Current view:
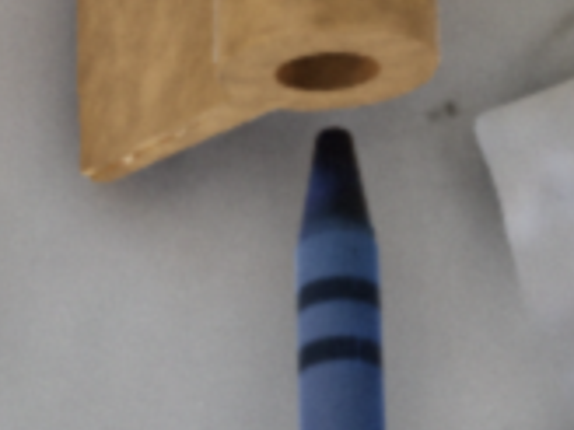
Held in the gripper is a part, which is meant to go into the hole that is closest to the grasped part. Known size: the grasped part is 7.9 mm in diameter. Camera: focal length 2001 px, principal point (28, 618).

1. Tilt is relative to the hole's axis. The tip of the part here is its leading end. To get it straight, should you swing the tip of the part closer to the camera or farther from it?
closer

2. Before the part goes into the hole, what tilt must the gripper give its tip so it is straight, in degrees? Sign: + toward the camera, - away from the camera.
+12°

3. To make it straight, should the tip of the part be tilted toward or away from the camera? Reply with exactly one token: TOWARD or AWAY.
TOWARD
